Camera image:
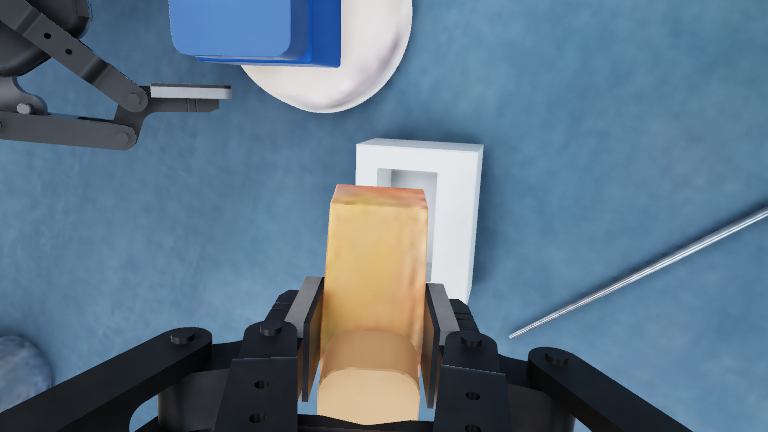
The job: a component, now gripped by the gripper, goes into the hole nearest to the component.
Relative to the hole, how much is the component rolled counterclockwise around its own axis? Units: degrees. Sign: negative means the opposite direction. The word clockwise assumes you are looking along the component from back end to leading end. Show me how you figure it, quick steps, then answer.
Across its leading end, its midline runs from (334, 264) to (416, 268)
Matched to the hole, that would run from (334, 265) to (417, 267)
So it's rolled about 2° clockwise
Final answer: -2
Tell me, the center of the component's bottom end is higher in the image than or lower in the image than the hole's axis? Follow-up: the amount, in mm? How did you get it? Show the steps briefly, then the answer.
Leading end at (375, 266), hole at (404, 225)
Gap along the axis ≈ 105.5 mm
Pushed straight in, it lands at (427, 204)
Its miss has a component of 22.6 px toward the top of the picture
Scale that way ≈ 1.66 px/mm
Offset = 22.6 / 1.66 = 13.6 mm
Final answer: Higher, 13.6 mm
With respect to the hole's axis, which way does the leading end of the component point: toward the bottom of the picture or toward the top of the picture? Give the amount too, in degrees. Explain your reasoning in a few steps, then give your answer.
Leading end at (375, 266)
50 mm back along its center line: (371, 348)
If it were straight, that would be at (324, 327)
The difference has a component of 17.9 px toward the bottom of the picture
At about 3.32 px/mm, that's 17.9 / 3.32 = 5.4 mm
Its back end leans asin(5.4 / 50) = 6° that way, so its leading end points toward the top of the picture
Final answer: Up, 6 deg
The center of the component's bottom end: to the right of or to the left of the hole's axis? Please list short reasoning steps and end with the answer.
Leading end at (375, 266), hole at (404, 225)
Gap along the axis ≈ 105.5 mm
Pushed straight in, it lands at (427, 204)
Its miss has a component of 22.3 px right
Scale that way ≈ 1.68 px/mm
Offset = 22.3 / 1.68 = 13.3 mm
Final answer: Right
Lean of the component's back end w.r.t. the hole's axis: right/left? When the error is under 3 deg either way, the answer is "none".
Right
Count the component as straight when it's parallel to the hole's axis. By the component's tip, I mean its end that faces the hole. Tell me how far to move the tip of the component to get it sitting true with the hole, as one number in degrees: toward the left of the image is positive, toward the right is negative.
-15°
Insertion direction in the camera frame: [0.26, -0.24, 0.93]
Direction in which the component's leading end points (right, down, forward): [0.01, -0.35, 0.94]
